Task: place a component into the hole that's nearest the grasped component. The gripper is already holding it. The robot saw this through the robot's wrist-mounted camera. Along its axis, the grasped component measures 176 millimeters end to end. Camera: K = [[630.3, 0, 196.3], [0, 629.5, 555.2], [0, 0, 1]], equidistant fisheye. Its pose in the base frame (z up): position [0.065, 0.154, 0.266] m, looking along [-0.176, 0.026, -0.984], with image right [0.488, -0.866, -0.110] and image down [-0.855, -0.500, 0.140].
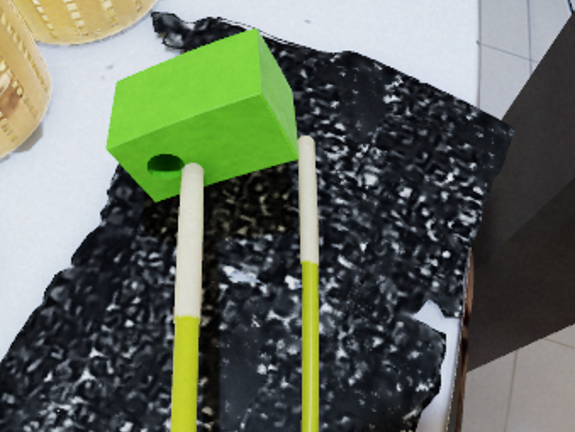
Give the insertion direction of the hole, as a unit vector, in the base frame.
[0.82, 0.48, -0.30]
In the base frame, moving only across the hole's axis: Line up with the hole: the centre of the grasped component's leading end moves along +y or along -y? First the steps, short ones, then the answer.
Move right ≈ -9.0 mm, along [0.45, -0.88, -0.16]
Move to the far side ≈ 0.3 mm, along [-0.34, -0.01, -0.94]
y: -9.0 × -0.88 + 0.3 × -0.01 = 7.9 mm
So: +y
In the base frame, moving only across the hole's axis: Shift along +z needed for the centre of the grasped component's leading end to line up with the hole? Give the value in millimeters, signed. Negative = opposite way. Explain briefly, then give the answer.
Move right ≈ -9.0 mm, along [0.45, -0.88, -0.16]
Move to the far side ≈ 0.3 mm, along [-0.34, -0.01, -0.94]
z: -9.0 × -0.16 + 0.3 × -0.94 = 1.2 mm
So: 1.2
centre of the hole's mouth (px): [165, 166]
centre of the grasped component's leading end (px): [192, 168]
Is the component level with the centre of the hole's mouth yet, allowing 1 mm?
yes
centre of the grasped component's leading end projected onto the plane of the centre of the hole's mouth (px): [193, 167]
